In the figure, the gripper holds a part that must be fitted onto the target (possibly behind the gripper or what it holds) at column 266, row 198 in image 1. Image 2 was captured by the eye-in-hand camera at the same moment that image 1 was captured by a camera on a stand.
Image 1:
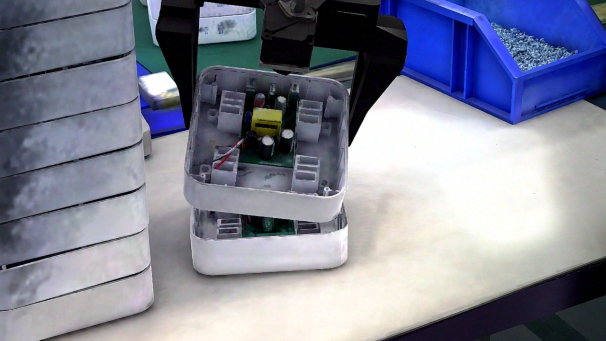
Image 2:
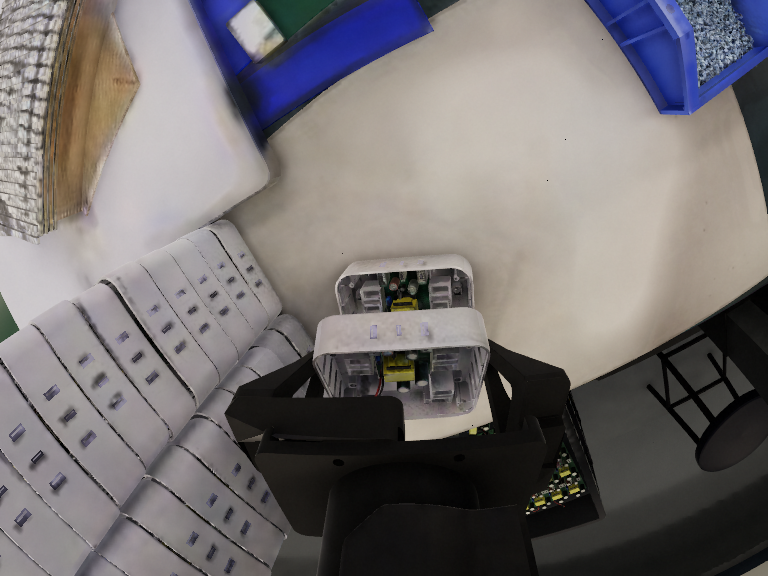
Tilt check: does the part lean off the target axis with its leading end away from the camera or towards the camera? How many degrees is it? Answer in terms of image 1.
away, 24°
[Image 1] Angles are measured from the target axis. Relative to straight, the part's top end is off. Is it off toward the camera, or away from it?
toward
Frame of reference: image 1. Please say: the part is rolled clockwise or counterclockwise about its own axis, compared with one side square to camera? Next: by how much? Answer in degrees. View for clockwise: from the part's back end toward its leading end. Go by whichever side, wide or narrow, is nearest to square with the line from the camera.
counterclockwise, 3°
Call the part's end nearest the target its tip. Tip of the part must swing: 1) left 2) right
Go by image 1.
2
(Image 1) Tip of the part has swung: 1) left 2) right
1
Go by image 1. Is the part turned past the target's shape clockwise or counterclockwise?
clockwise
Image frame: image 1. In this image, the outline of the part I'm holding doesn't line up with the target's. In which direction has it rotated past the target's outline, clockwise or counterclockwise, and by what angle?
Clockwise, 6°.
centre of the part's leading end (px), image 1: (266, 155)
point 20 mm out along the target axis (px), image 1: (265, 169)
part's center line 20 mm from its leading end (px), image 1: (269, 133)
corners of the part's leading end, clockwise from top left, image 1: (197, 89), (343, 106), (340, 225), (180, 208)
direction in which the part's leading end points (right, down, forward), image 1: [-0.12, 0.62, 0.77]
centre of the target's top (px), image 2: (408, 332)
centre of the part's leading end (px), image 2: (403, 356)
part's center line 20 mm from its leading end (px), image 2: (404, 385)
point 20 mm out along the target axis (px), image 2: (404, 348)
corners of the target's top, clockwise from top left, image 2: (330, 274), (472, 263), (477, 383), (356, 384)
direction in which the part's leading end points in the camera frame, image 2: [0.00, -0.74, 0.67]
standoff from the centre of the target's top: 29.9 mm
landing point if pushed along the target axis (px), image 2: (409, 332)
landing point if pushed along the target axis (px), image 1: (267, 198)
